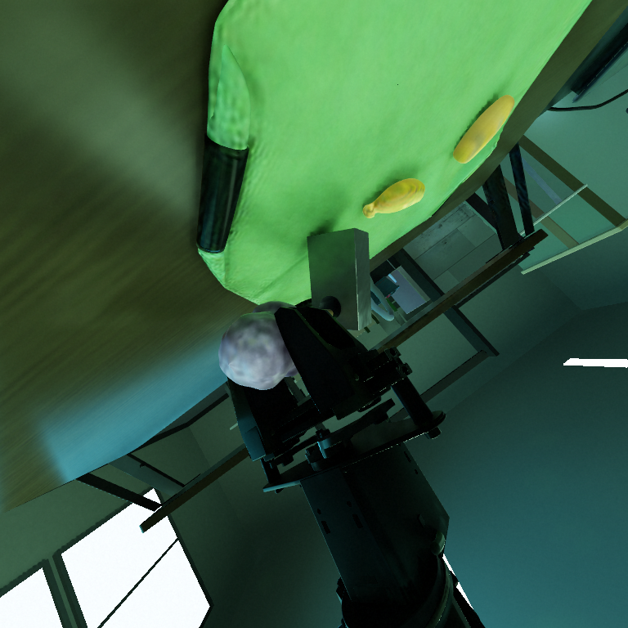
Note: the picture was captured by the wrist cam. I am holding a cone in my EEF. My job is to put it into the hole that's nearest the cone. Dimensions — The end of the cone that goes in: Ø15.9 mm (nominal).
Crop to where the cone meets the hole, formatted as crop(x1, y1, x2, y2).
crop(280, 270, 380, 370)
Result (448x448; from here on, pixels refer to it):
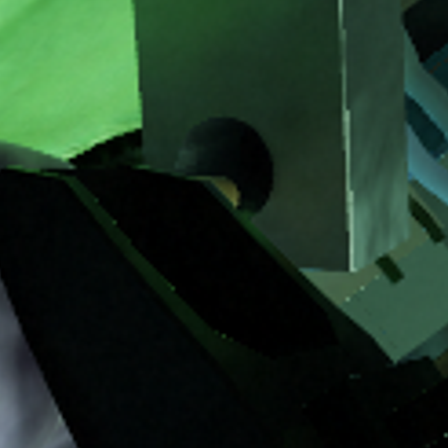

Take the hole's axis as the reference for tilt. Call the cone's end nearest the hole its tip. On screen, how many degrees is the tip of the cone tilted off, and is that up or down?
3°, up

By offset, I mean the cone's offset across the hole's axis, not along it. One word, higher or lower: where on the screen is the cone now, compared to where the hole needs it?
lower

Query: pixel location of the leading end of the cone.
(227, 192)

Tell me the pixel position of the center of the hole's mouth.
(223, 171)

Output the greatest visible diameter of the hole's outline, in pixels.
110

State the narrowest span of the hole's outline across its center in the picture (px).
96

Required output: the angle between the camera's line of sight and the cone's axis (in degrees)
30

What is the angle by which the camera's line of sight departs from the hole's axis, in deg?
29

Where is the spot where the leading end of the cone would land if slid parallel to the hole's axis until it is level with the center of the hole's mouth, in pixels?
(231, 191)

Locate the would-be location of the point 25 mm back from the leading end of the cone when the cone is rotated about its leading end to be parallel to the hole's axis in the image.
(147, 221)
